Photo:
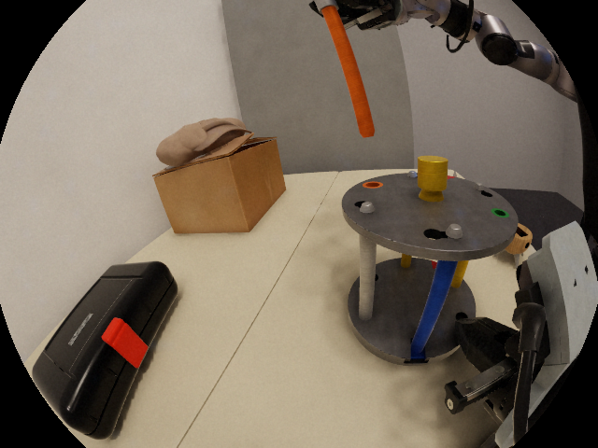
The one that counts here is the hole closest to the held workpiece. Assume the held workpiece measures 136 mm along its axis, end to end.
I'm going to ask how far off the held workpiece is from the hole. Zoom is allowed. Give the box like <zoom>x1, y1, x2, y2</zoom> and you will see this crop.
<zoom>290, 60, 460, 230</zoom>
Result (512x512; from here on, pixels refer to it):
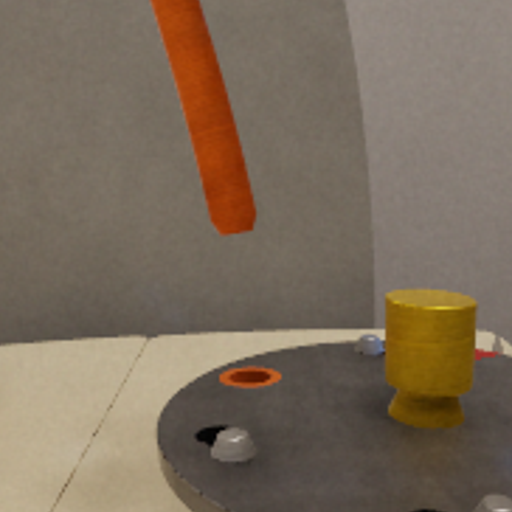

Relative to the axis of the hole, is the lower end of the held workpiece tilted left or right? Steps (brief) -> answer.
Lower end at (236, 232)
50 mm back along its center line: (188, 44)
If it were straight, that would be at (209, 39)
The difference has a component of 22.0 px left
At about 4.04 px/mm, that's 22.0 / 4.04 = 5.4 mm
Its rear end leans asin(5.4 / 50) = 6° that way, so its lower end points right
Answer: right

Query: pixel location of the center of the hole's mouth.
(250, 376)

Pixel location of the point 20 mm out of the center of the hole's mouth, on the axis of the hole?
(245, 307)

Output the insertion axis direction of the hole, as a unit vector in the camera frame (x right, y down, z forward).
[0.17, 0.88, 0.44]

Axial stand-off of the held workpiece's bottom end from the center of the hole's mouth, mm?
41.8 mm

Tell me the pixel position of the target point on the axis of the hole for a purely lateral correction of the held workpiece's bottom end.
(239, 229)

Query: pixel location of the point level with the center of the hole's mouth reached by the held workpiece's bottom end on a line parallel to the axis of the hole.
(248, 387)

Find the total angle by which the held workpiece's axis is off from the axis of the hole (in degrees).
7°
